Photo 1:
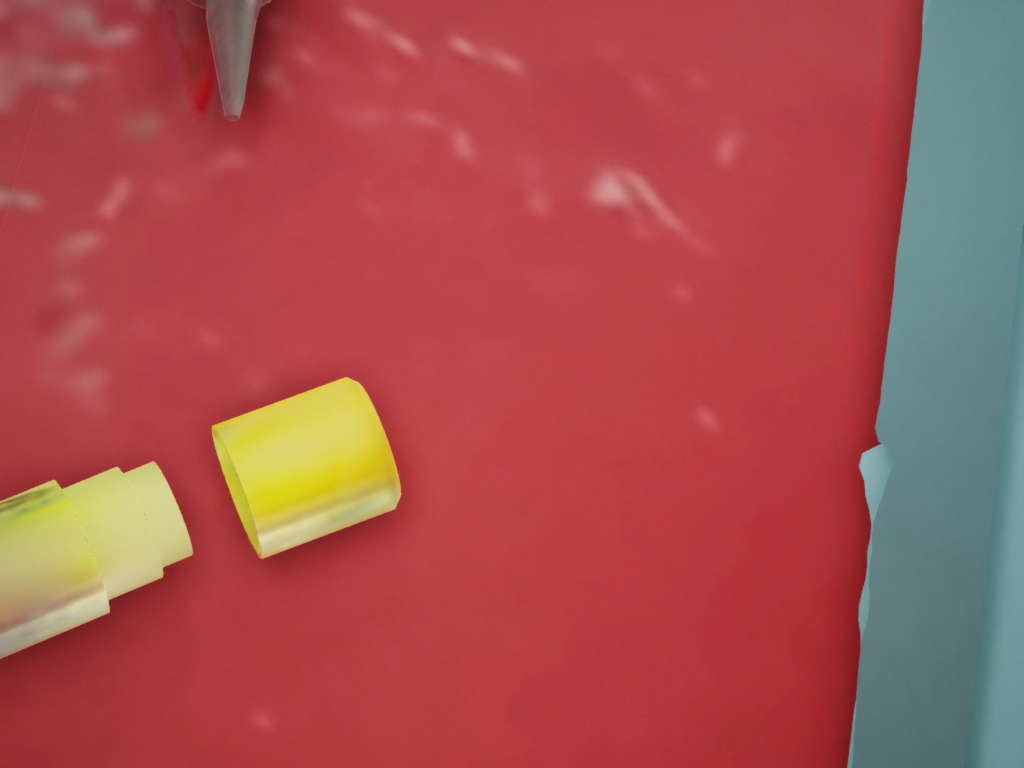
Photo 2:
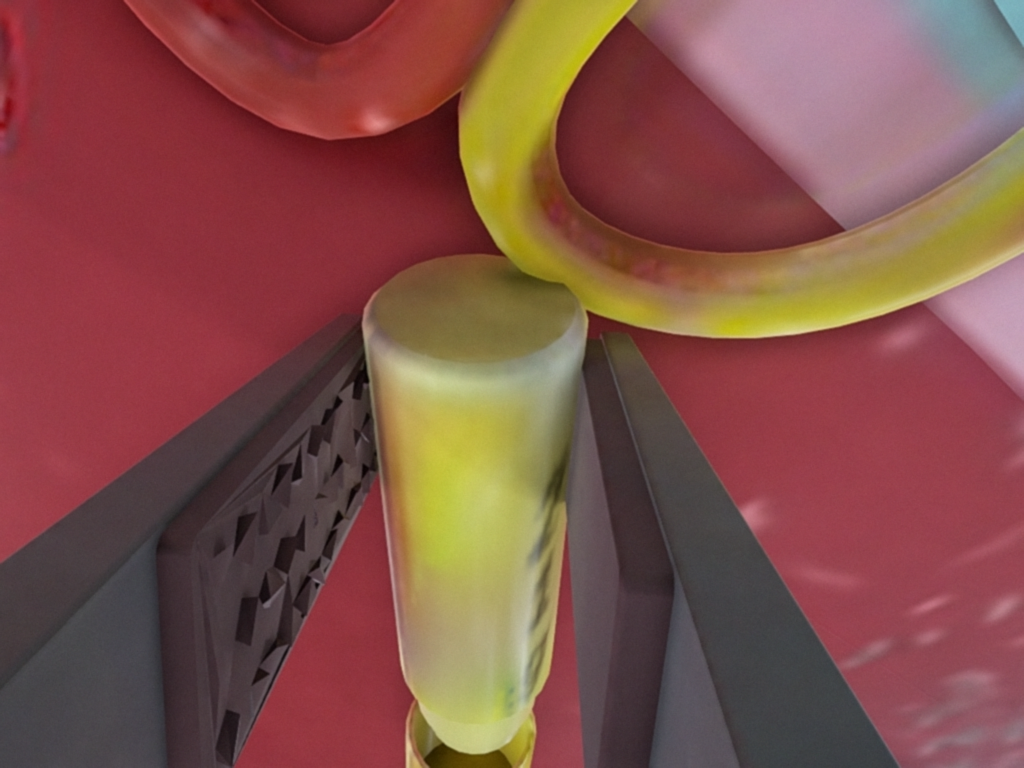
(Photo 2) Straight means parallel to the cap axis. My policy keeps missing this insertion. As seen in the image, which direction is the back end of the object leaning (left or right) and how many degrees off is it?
Left, 3 degrees
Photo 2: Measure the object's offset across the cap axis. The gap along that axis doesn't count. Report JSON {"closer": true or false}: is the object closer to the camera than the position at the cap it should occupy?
{"closer": true}
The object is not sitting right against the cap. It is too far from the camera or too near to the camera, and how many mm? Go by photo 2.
Too near to the camera, by 2.1 mm.
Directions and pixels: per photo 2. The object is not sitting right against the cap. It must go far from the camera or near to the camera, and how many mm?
Far from the camera, by 2.1 mm.
